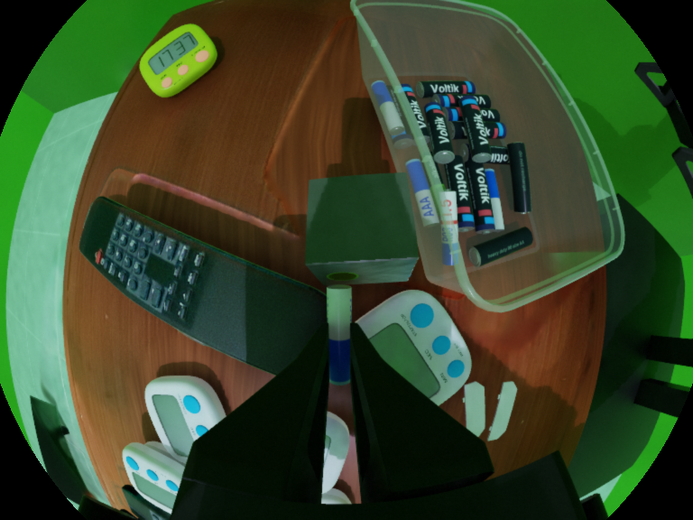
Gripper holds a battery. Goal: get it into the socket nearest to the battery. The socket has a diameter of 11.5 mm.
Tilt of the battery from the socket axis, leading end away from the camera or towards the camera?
Towards

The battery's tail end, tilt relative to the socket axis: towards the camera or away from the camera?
Away
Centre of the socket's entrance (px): [342, 276]
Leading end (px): [339, 286]
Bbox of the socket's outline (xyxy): [328, 272, 356, 280]
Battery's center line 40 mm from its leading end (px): [339, 372]
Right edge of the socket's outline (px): [356, 276]
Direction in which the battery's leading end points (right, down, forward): [0.00, -1.00, -0.04]
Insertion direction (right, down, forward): [-0.02, -0.95, 0.32]
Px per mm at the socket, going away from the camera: 0.6
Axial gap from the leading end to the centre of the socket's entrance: 3.6 mm
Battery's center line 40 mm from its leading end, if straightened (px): [340, 383]
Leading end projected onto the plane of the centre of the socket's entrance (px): [338, 277]
